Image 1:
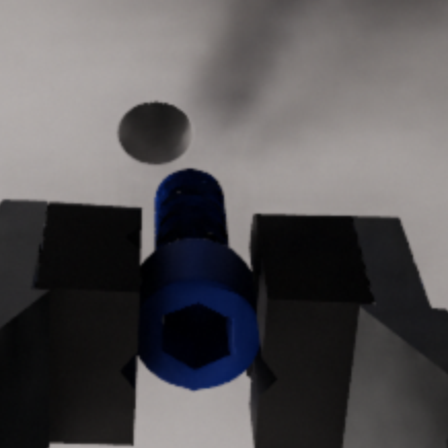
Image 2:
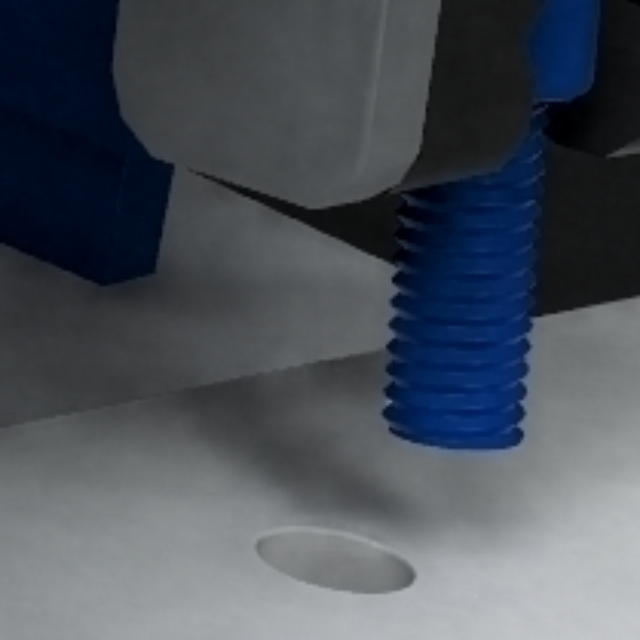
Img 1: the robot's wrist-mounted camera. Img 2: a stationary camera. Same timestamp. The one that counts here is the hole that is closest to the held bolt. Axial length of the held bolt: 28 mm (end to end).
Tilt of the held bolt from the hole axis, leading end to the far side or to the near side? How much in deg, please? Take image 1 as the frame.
far side, 9°
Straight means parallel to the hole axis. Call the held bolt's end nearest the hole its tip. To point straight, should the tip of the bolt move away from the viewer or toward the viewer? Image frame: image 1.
toward
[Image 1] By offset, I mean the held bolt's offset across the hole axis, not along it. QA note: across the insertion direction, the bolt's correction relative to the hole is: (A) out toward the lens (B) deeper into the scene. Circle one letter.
A
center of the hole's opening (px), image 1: [155, 133]
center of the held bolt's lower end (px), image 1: [189, 197]
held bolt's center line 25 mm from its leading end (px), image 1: [195, 317]
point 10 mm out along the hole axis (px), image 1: [155, 182]
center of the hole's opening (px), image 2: [335, 558]
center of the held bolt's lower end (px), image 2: [452, 432]
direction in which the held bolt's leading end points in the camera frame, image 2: [-0.11, 0.94, 0.31]
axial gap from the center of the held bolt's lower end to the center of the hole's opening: 8.4 mm
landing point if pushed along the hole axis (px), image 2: [424, 568]
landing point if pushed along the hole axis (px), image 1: [188, 156]
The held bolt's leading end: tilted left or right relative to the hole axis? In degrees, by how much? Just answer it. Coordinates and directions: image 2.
right, 7°
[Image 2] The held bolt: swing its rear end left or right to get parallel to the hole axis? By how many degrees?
right, 7°
